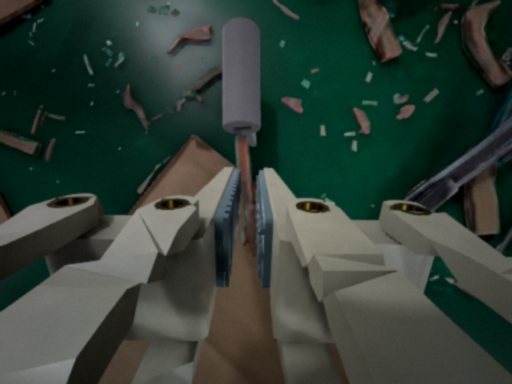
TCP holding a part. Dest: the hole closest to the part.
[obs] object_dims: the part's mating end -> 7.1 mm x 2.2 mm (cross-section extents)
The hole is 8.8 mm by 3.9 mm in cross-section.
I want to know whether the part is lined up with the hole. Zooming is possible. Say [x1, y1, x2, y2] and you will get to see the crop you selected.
[190, 110, 290, 210]
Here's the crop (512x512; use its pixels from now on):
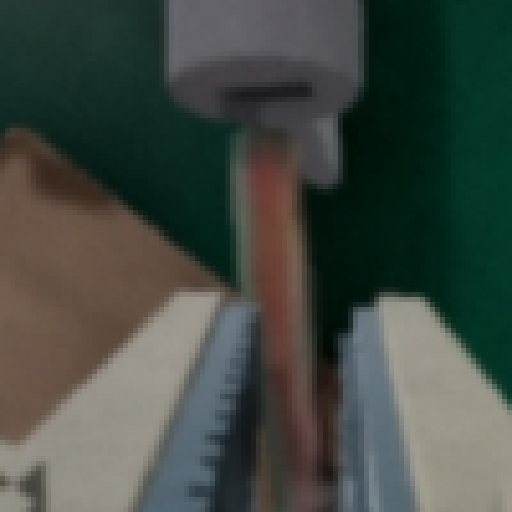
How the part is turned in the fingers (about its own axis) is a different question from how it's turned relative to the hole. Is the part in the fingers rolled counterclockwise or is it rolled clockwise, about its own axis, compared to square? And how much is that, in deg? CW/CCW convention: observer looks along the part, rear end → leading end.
Hard to tell from this view: somewhere between 2° clockwise and 30° counterclockwise. I'd look again from closer, or from another side.
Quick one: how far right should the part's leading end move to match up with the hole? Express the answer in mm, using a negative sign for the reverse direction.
0
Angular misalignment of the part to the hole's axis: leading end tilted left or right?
left
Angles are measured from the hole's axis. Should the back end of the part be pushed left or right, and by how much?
Left, 6°
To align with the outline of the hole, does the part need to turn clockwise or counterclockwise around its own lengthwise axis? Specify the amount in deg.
Unclear from this view: somewhere between 21° clockwise and 10° counterclockwise. A closer look or another angle would help.
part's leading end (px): x=261, y=123
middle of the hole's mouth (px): x=264, y=93
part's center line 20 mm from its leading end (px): x=283, y=335
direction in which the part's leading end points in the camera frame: [-0.11, -0.99, 0.06]
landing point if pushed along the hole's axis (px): x=261, y=100
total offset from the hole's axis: 2 mm
